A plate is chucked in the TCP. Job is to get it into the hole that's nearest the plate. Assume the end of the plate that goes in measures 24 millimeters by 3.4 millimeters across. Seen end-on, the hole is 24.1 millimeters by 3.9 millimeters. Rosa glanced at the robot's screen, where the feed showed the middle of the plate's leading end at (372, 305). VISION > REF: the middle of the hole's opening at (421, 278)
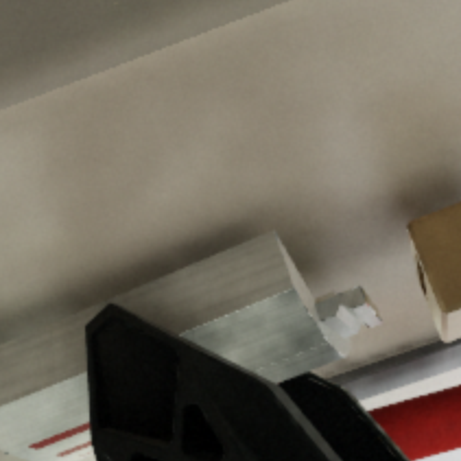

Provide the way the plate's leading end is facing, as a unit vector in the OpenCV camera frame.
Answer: [0.92, -0.37, -0.13]
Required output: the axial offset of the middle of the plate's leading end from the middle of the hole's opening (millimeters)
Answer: 10.2
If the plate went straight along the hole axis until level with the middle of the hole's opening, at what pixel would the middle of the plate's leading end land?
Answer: (425, 286)
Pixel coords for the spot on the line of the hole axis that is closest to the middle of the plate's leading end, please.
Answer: (369, 297)
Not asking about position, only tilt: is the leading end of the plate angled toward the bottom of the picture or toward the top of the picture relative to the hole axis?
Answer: up
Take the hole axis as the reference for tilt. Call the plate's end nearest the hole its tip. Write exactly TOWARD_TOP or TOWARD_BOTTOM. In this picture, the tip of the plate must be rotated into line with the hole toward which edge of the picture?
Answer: TOWARD_BOTTOM
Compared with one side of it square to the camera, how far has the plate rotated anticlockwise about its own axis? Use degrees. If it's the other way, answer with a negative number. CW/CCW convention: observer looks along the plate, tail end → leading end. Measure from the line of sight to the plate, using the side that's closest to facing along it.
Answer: 11.7
